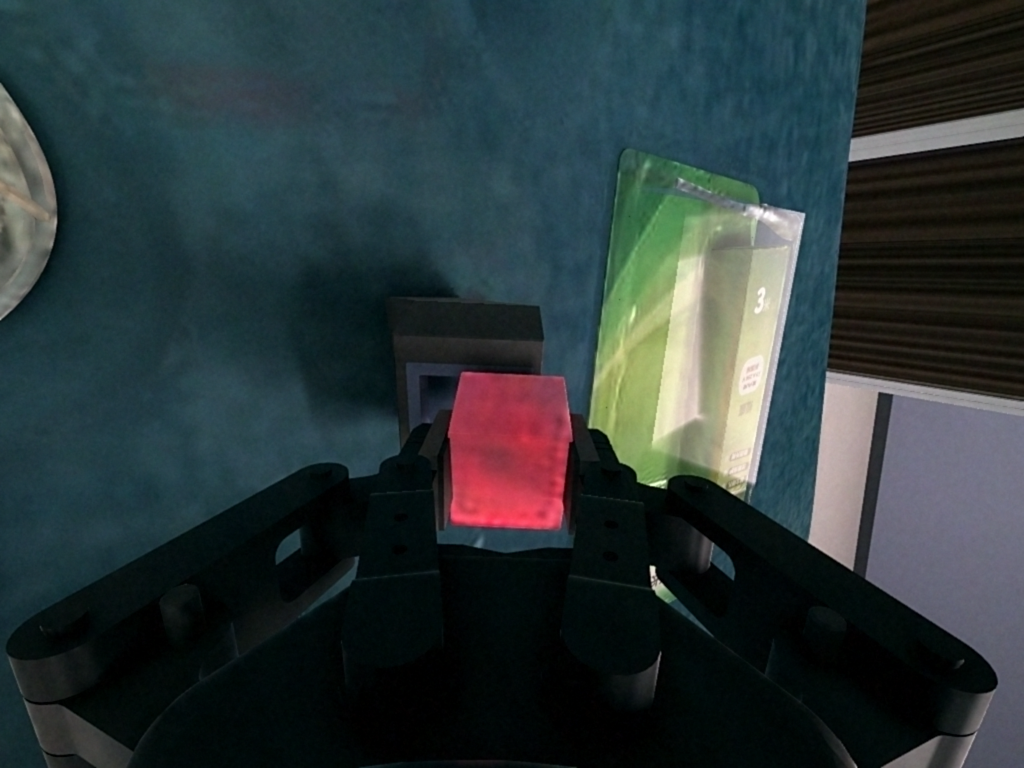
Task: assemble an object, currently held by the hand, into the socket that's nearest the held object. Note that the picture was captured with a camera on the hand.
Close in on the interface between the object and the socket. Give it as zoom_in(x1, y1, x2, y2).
zoom_in(340, 290, 650, 600)
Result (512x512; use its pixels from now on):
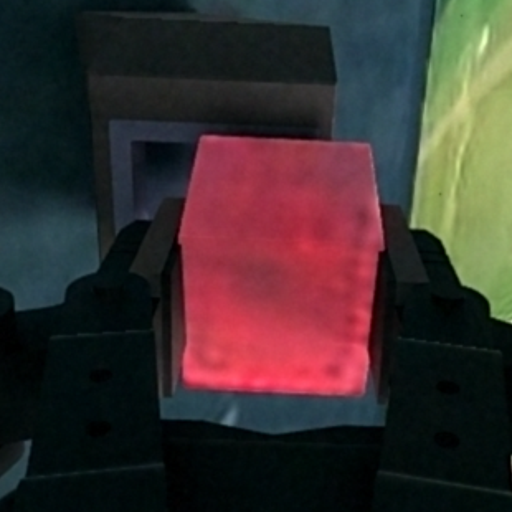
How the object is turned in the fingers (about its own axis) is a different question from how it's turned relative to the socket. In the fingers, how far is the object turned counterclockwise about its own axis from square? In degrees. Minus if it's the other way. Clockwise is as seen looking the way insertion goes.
-0.9
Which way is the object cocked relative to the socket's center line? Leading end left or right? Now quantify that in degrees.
Right, 0.1 degrees
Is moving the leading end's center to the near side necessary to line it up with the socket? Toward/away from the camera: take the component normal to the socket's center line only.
No
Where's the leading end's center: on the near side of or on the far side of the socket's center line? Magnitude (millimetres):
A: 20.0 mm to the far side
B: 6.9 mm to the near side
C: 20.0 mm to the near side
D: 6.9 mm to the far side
B
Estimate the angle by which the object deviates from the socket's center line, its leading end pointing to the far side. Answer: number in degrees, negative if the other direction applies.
-5.6
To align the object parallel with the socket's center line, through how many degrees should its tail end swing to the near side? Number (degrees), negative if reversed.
5.6
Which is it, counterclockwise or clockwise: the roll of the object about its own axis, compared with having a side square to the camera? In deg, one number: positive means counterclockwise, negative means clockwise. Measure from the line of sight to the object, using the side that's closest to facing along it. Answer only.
-0.5
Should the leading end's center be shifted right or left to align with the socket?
Left
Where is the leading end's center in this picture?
(281,211)
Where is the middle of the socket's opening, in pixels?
(214,219)
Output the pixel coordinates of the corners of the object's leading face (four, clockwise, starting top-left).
(200,134), (370,142), (354,280), (202,273)
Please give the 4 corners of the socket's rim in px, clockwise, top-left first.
(130,140), (298,147), (290,292), (137,286)
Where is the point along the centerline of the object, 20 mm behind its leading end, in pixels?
(279,271)
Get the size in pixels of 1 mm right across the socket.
4.5
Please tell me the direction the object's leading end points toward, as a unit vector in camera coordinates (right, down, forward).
[0.02, -0.52, 0.85]
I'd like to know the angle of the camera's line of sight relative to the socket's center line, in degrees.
30.9 degrees
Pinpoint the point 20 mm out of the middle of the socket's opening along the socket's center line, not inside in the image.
(205,270)
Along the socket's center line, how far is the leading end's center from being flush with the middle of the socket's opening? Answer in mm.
5.3 mm
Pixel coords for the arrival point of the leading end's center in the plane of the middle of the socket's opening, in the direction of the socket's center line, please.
(282,199)
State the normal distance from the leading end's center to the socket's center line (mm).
16.1 mm
